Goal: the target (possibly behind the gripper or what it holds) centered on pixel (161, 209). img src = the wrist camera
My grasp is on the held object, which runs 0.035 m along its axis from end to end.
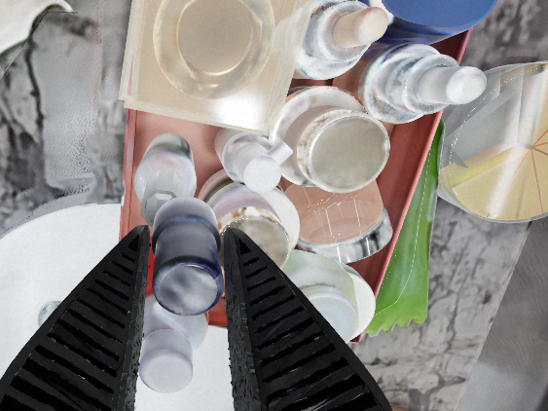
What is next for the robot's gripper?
Tilt the held object's tail end 5° toward the camera, pivoting on its leading end. Shift the held object 9 mm left. Then push it straight on.
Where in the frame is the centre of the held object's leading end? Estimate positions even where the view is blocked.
[185, 225]
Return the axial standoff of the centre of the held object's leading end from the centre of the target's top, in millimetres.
15 mm
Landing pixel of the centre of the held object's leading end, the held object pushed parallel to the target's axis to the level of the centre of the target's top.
[184, 209]
